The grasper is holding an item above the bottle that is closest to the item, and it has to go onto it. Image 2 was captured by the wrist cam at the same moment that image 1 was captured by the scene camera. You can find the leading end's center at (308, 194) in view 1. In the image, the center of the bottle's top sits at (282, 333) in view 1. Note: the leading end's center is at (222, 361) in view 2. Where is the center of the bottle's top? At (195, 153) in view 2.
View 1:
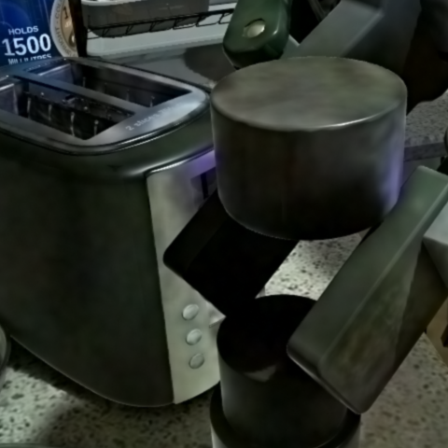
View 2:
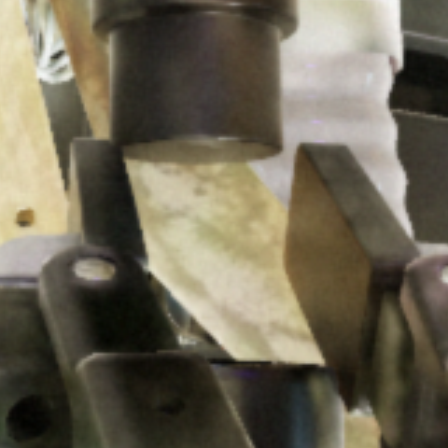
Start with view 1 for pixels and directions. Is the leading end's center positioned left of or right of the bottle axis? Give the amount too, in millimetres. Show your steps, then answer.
Leading end at (308, 194), bottle at (282, 333)
Gap along the axis ≈ 28.7 mm
Pushed straight on, it lands at (309, 326)
Its miss has a component of 28.0 px right
Scale that way ≈ 5.35 px/mm
Offset = 28.0 / 5.35 = 5.2 mm
Answer: right, 5.2 mm

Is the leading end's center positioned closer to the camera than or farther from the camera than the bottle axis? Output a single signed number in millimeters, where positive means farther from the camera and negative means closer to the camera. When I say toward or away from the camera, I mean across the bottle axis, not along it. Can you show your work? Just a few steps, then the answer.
View 1: leading end at (308, 194), bottle at (282, 333)
View 2: leading end at (222, 361), bottle at (195, 153)
Let g be the gap along the axis, d the offset away from view 1's camera, and s the offset to the right in view 1
s ≈ 5.2 mm
In view 1 it looks 22.8 mm out along the axis: 0.75 g + 0.66 d - 0.02 s = 22.8
In view 2 it looks 27.6 mm out along the axis: 0.99 g - 0.12 d - 0.09 s = 27.6
Solving: g = 28.6 mm, d = 2.2 mm
Answer: +2.2

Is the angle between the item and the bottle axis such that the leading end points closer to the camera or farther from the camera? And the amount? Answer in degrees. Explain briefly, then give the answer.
If it were straight, the item would be seen about 60° from end-on
It's seen about 60° from end-on
Its tail end leans 60 - 60 = 0°
Answer: 0°
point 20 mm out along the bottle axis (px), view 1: (278, 244)
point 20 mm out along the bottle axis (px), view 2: (198, 295)
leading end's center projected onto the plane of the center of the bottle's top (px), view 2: (217, 147)
